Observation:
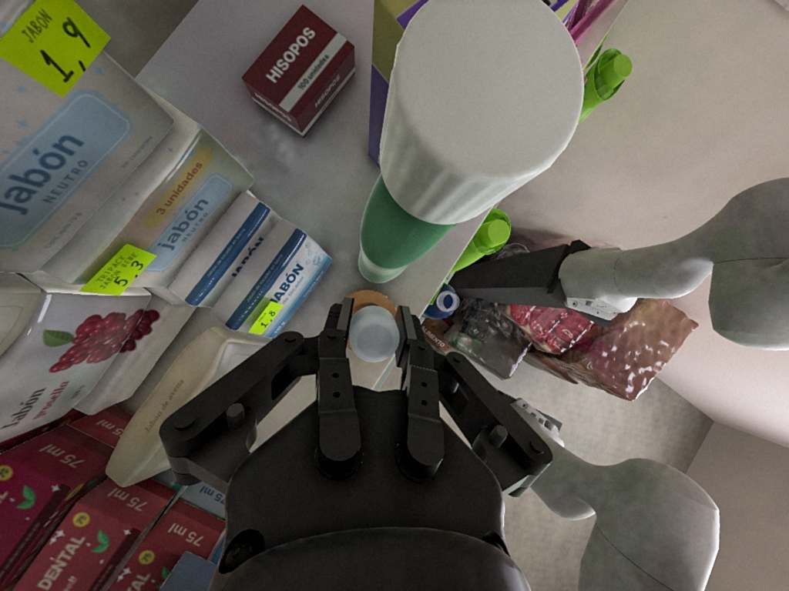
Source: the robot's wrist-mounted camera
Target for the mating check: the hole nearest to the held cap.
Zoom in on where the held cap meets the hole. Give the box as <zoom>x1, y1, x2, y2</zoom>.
<zoom>330, 290, 430, 390</zoom>
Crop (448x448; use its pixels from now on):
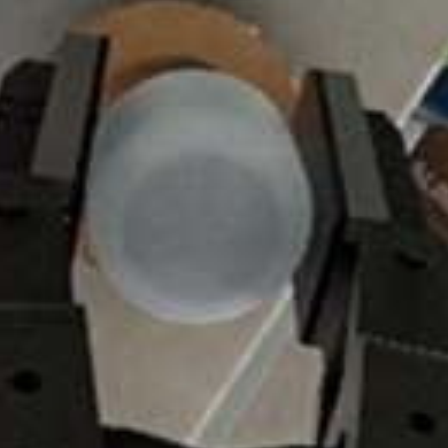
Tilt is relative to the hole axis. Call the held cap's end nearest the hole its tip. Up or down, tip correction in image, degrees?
Down 11.6°
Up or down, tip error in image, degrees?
Up 11.6°
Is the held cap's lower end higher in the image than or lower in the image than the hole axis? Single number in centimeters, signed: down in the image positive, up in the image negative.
-0.04
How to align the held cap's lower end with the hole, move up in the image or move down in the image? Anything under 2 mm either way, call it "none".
none
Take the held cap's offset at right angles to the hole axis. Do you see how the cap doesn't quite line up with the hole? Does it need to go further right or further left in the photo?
It needs to go further left.
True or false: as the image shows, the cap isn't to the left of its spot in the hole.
True
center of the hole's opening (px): (167,141)
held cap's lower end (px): (192,168)
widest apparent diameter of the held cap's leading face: 208 px
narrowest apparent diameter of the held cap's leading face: 192 px
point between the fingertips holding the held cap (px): (199,127)
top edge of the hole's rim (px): (166,53)
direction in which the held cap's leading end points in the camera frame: [-0.13, -0.22, 0.97]
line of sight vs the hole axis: 7.4°
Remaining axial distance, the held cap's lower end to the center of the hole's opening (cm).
Unclear when looking along the axis: about 3.30 to 5.50 cm. A side view would help.
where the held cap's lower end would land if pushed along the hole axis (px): (177,139)
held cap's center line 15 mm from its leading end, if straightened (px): (200,183)
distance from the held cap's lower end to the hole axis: 0.20 cm
